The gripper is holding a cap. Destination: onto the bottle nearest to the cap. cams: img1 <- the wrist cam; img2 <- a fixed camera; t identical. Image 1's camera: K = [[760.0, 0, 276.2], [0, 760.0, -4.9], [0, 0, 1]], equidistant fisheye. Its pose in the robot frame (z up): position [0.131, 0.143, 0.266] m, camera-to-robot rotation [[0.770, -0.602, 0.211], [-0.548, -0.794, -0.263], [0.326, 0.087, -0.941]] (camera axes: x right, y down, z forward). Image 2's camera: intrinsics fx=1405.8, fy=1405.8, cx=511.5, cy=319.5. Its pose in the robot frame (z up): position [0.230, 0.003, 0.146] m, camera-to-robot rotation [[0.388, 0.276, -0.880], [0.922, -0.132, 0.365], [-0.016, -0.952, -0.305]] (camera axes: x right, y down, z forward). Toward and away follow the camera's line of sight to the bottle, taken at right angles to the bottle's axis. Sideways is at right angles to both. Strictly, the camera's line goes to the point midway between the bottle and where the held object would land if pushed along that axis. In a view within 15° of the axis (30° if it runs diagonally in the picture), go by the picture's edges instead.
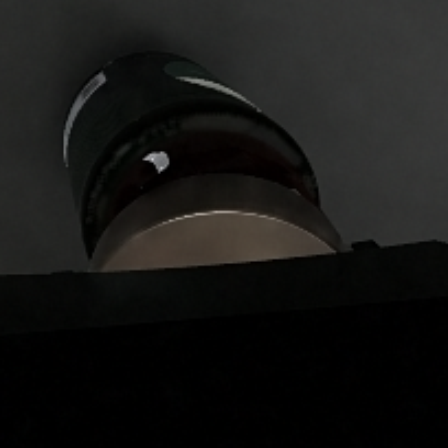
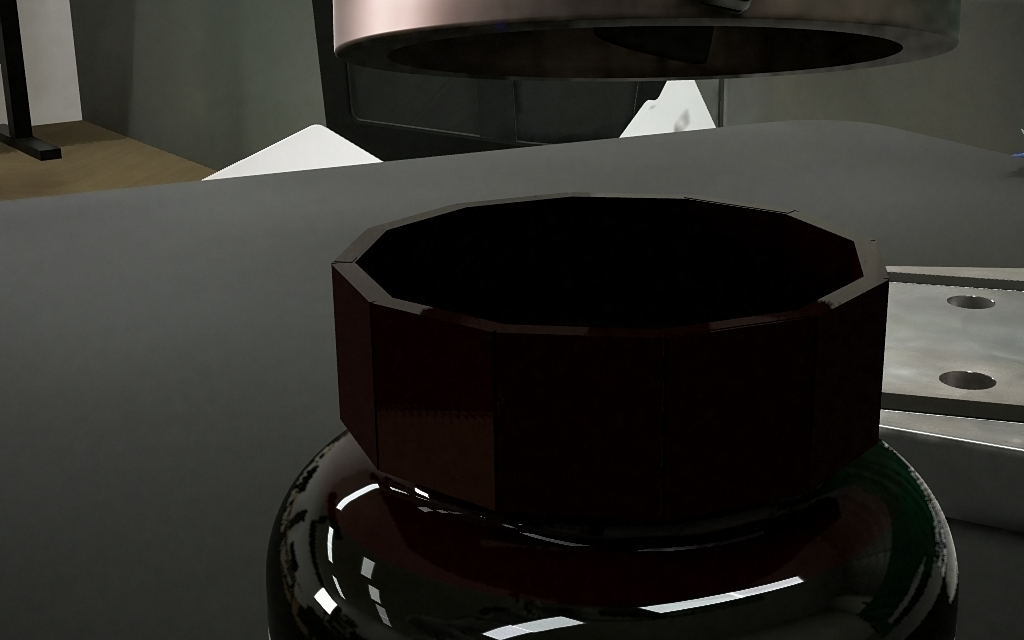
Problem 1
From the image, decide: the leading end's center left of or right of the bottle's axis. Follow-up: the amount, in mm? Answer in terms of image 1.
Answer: left, 6.0 mm
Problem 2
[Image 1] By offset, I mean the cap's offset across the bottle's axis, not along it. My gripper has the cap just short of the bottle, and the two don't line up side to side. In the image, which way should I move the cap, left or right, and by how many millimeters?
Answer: Right, 6.0 mm
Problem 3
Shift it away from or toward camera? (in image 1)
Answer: Away
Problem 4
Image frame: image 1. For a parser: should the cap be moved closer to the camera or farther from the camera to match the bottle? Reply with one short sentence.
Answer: It should be moved farther from the camera.
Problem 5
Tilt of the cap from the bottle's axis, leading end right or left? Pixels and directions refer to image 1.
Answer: right
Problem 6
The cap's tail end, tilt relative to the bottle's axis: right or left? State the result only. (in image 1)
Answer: left
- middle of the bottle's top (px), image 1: (234, 265)
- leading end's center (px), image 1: (220, 294)
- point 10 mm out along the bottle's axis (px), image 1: (247, 284)
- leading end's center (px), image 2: (640, 56)
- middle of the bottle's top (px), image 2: (608, 250)
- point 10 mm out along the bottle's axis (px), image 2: (609, 137)
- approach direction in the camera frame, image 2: [0.02, 0.95, 0.31]
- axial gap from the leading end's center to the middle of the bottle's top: 16.0 mm
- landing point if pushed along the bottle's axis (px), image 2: (638, 230)
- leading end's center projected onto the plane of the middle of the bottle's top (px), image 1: (202, 263)
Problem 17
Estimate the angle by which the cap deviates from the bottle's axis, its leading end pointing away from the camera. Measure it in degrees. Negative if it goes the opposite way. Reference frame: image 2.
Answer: -13
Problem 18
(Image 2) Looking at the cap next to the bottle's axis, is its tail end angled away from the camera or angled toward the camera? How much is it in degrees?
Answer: away, 13 degrees
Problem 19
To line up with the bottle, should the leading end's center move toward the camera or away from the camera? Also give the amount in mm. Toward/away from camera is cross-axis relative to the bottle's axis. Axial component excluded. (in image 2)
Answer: toward, 7.2 mm
